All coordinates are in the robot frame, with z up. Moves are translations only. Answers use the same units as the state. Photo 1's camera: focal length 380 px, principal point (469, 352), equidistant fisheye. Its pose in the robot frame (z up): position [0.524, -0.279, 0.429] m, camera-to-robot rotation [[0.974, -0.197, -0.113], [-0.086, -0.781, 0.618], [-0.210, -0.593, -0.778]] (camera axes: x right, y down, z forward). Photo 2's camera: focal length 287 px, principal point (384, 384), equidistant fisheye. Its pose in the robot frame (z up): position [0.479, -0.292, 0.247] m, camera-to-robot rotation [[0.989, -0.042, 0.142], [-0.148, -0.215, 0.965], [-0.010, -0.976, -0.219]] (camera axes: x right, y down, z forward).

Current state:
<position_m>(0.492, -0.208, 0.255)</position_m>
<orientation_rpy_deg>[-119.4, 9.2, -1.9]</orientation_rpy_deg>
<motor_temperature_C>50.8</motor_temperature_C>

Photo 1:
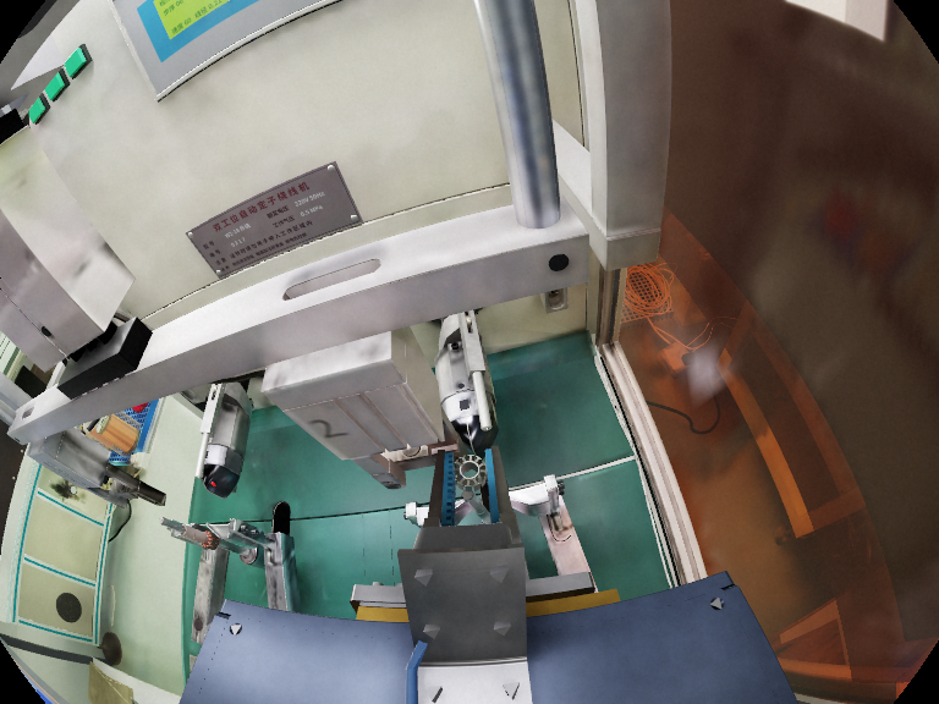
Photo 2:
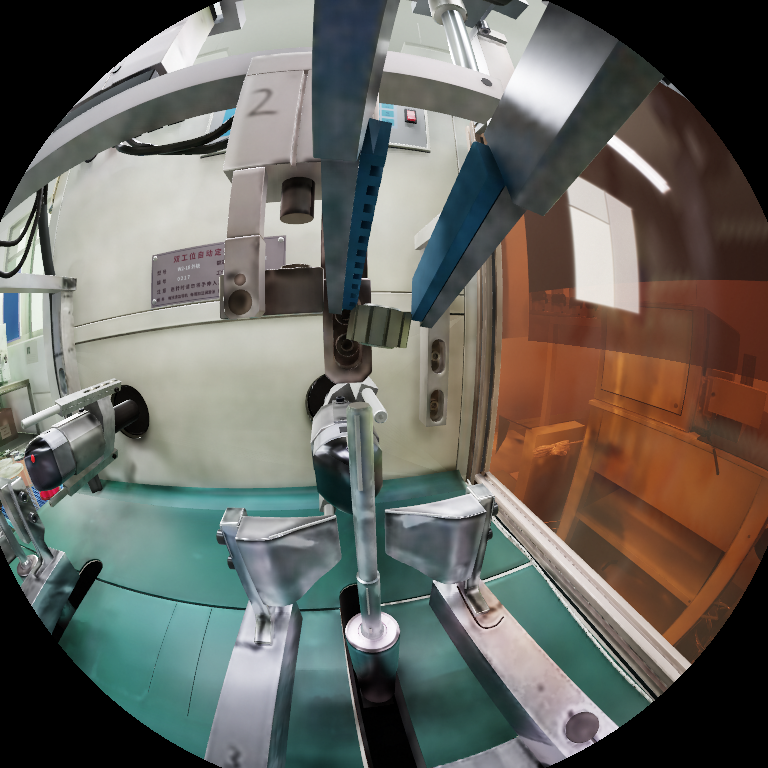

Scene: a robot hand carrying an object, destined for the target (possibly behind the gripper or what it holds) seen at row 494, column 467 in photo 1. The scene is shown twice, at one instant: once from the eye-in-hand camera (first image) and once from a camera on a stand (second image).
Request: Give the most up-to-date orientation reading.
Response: [-119.4, 9.2, -1.9]
